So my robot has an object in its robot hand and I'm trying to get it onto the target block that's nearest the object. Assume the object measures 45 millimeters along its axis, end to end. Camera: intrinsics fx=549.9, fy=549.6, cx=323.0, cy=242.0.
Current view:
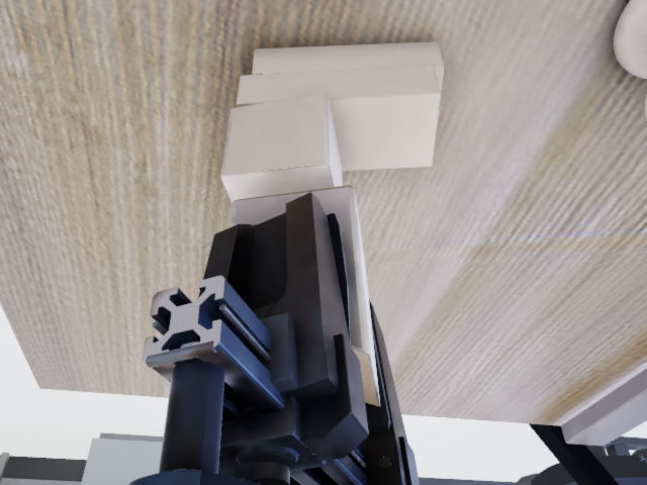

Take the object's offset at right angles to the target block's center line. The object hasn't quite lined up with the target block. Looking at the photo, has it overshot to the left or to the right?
It has overshot to the right.

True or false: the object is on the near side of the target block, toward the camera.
True

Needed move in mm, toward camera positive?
-3.9 mm
